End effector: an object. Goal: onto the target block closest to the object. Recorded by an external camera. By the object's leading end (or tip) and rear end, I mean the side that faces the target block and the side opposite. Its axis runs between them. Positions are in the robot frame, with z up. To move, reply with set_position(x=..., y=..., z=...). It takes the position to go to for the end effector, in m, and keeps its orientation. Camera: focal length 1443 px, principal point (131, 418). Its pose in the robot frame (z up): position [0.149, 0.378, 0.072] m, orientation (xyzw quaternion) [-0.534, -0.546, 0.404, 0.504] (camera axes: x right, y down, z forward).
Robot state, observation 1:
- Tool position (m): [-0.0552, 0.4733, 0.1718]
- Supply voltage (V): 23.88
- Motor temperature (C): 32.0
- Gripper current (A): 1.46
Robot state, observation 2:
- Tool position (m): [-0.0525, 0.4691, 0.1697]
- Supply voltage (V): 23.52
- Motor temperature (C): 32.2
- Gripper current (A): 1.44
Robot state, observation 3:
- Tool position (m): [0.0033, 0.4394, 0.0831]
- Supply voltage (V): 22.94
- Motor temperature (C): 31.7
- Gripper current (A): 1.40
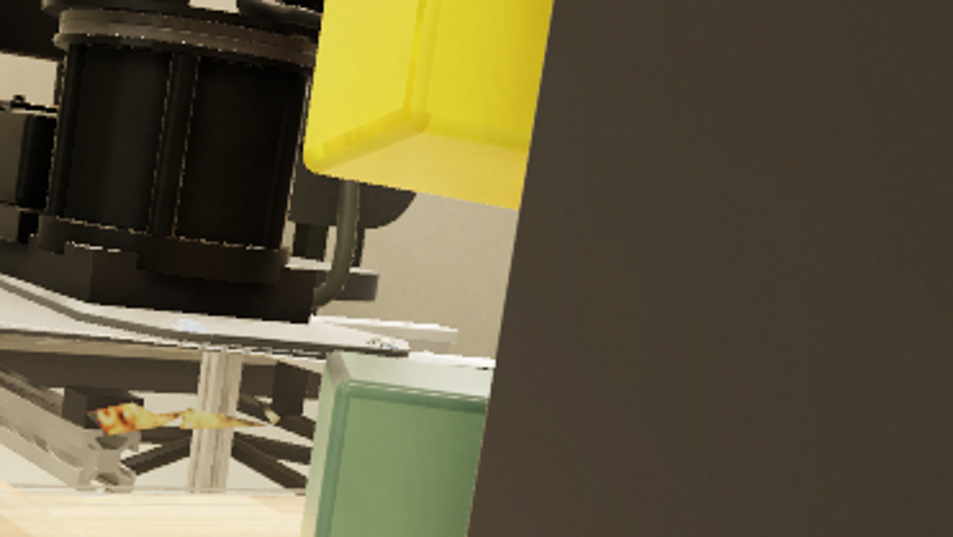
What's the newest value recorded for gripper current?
1.40 A
